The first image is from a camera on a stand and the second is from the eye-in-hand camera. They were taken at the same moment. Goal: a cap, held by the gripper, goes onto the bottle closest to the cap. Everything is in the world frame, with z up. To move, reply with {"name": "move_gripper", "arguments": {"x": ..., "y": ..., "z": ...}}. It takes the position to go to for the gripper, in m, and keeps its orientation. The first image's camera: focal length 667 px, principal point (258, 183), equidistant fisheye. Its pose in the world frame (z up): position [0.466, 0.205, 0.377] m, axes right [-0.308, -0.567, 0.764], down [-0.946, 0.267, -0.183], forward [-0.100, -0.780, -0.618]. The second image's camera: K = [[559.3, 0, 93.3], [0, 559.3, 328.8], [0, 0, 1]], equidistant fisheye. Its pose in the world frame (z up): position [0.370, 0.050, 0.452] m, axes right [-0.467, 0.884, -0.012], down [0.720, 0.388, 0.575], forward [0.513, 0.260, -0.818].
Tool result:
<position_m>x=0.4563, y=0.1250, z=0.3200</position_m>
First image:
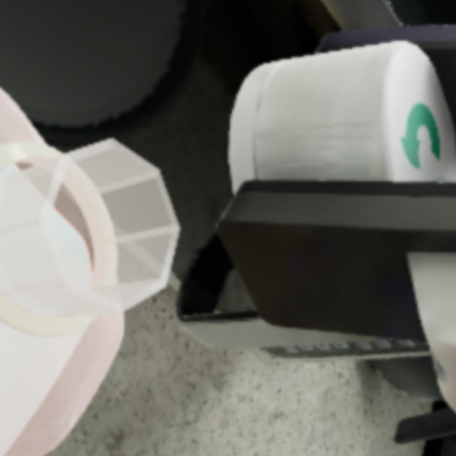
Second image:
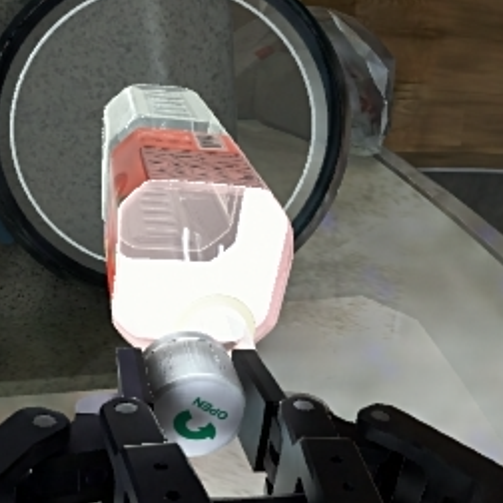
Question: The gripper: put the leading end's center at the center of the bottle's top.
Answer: {"name": "move_gripper", "arguments": {"x": 0.4570, "y": 0.1461, "z": 0.3037}}
